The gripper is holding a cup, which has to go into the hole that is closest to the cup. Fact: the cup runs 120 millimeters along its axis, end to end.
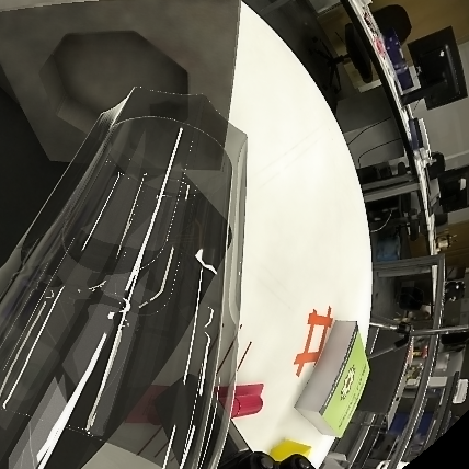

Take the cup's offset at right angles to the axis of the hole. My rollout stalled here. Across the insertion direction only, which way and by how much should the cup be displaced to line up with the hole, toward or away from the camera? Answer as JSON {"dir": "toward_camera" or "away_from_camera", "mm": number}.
{"dir": "toward_camera", "mm": 4.5}

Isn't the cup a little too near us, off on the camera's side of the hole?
No

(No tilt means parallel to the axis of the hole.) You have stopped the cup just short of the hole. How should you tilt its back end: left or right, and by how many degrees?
Right, 9.1°

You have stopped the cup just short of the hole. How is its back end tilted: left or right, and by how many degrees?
Left, 9.1°

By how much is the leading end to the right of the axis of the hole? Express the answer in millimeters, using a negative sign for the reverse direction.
27.2

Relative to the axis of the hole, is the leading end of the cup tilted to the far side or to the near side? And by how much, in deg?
Near side, 1.5 deg
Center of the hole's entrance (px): (113, 95)
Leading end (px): (172, 142)
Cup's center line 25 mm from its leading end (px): (155, 196)
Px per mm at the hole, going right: 2.4
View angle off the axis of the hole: 45.0 deg
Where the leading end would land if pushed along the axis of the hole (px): (175, 115)
